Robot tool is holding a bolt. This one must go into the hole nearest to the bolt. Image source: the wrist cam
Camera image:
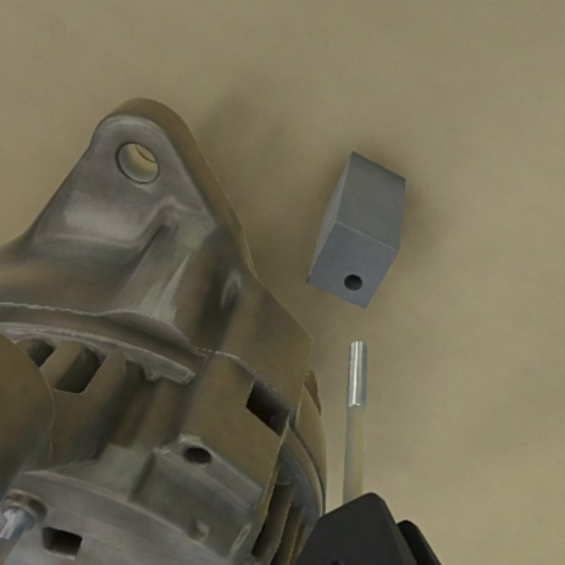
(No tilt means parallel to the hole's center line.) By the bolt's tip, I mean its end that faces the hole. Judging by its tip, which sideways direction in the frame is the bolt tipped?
Left
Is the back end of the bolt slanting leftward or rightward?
It slants rightward.
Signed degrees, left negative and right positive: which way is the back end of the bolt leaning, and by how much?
+3.9°
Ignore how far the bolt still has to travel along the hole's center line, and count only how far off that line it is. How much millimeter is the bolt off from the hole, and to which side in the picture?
4.3 mm to the right
